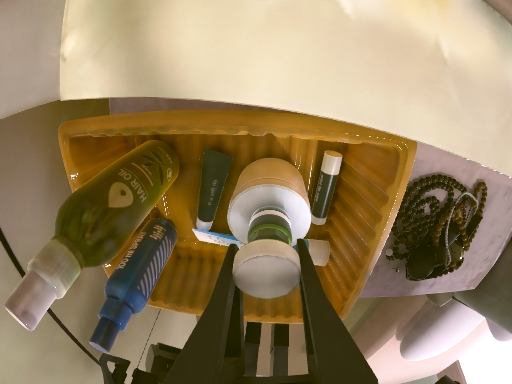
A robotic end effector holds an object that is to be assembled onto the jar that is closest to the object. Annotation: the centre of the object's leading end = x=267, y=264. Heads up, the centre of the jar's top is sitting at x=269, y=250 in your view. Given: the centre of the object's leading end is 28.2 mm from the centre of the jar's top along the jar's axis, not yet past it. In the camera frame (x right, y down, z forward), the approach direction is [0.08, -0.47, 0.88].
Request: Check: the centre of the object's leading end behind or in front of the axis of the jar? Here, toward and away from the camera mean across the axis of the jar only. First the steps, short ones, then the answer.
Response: Leading end at x=267, y=264, jar at x=269, y=250
Gap along the axis ≈ 28.2 mm
Pushed straight on, it lands at x=269, y=229
Its miss has a component of 21.1 px toward the viewer
Scale that way ≈ 1.28 px/mm
Offset = 21.1 / 1.28 = 16.5 mm
=> in front
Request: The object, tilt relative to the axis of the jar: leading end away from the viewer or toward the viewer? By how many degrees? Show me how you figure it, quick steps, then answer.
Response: Leading end at x=267, y=264
10 mm back along its center line: x=266, y=279
If it were straight, that would be at x=265, y=279
The difference has a component of 0.6 px toward the viewer
At about 1.42 px/mm, that's 0.6 / 1.42 = 0.4 mm
Its tail end leans asin(0.4 / 10) = 2° that way, so its leading end points away from the viewer
=> away, 2 degrees
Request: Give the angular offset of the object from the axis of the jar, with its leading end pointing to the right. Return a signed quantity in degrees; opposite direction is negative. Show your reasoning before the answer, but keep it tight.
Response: Leading end at x=267, y=264
10 mm back along its center line: x=266, y=279
If it were straight, that would be at x=265, y=279
The difference has a component of 0.9 px to the right
At about 2.24 px/mm, that's 0.9 / 2.24 = 0.4 mm
Its tail end leans asin(0.4 / 10) = 2° that way, so its leading end points to the left
=> -2
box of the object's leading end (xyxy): [234, 237, 299, 286]
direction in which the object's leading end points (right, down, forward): [0.04, -0.43, 0.90]
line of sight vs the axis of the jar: 42 degrees
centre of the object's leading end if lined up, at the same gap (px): x=266, y=285
